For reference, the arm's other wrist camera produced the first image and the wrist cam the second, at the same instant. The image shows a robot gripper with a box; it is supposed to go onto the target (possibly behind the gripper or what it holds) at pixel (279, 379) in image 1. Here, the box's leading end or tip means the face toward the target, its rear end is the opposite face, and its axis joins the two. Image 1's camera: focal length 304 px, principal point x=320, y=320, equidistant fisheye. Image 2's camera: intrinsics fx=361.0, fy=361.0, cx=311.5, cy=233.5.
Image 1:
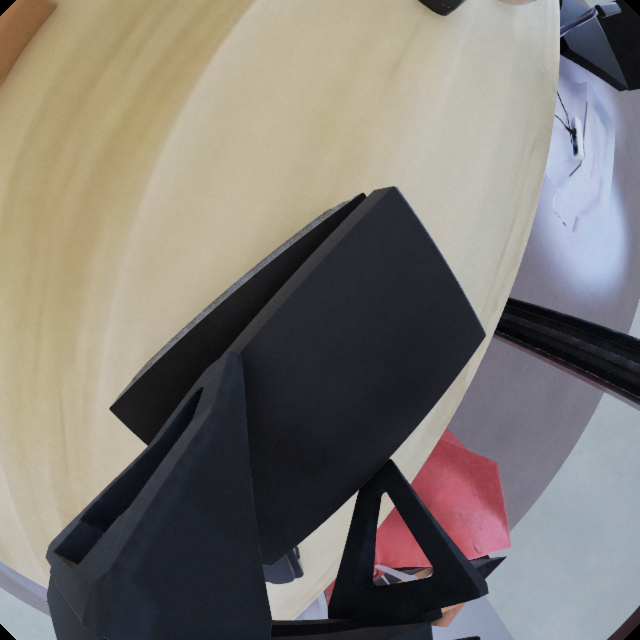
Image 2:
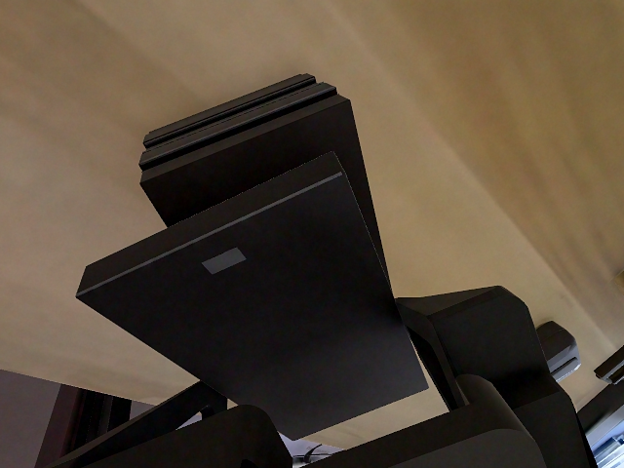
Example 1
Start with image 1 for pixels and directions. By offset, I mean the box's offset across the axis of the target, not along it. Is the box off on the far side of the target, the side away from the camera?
Yes

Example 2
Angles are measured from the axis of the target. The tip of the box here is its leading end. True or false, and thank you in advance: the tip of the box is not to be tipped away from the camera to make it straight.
False

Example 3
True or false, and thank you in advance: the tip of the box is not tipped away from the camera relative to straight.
True

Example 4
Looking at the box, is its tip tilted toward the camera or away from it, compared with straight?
toward

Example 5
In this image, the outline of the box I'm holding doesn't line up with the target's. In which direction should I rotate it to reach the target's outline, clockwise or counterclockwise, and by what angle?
Clockwise, 8°.

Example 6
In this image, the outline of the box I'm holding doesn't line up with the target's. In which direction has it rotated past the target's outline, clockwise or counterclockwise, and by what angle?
Counterclockwise, 8°.

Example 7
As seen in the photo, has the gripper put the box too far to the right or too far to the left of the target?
It has put it too far to the right.

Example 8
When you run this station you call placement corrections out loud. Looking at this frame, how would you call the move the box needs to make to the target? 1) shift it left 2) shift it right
1

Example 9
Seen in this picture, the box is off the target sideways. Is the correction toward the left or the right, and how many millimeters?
Toward the left, 8.2 mm

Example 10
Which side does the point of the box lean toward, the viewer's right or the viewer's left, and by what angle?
The viewer's left, 11°
